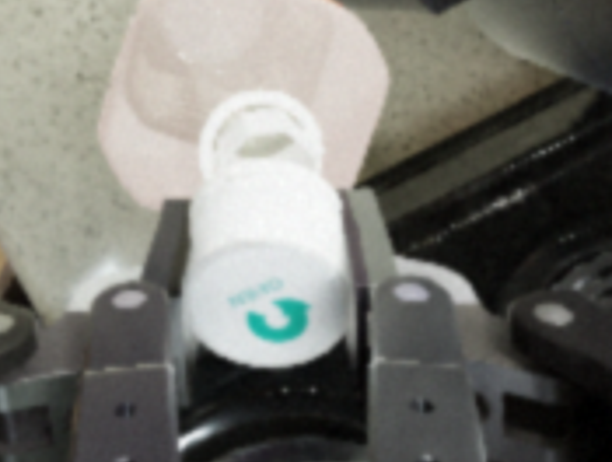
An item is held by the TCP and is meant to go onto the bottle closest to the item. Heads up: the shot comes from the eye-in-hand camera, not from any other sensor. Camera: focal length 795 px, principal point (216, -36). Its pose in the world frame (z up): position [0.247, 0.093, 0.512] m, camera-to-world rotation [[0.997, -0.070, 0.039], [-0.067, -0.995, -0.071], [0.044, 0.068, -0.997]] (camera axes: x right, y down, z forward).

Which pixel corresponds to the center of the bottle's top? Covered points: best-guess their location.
(270, 176)
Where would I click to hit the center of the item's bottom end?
(266, 222)
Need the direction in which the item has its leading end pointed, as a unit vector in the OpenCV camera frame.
[0.03, -0.37, 0.93]
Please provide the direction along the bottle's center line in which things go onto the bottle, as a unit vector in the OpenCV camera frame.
[-0.04, -0.07, 1.00]
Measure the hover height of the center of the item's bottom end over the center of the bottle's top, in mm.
29.0
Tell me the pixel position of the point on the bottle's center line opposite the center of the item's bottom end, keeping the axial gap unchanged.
(287, 225)
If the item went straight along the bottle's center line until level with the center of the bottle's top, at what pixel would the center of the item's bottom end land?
(253, 174)
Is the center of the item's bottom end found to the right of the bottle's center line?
no
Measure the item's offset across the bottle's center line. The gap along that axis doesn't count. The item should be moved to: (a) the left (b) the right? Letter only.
b
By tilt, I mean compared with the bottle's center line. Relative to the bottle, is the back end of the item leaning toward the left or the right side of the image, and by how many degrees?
Toward the left side, 9 degrees
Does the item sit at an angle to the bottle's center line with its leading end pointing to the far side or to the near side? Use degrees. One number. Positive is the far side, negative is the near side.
-16
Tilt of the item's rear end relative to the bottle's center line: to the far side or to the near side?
far side
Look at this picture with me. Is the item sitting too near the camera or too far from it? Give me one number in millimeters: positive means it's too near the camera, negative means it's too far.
+1.8 mm
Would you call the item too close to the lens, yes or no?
Yes
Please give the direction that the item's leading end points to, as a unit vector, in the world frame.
[0.09, 0.30, -0.95]
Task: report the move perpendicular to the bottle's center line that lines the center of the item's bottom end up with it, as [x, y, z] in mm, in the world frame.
[4.0, -0.9, 0.0]
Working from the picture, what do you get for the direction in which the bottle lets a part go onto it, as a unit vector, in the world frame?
[0.00, 0.00, -1.00]
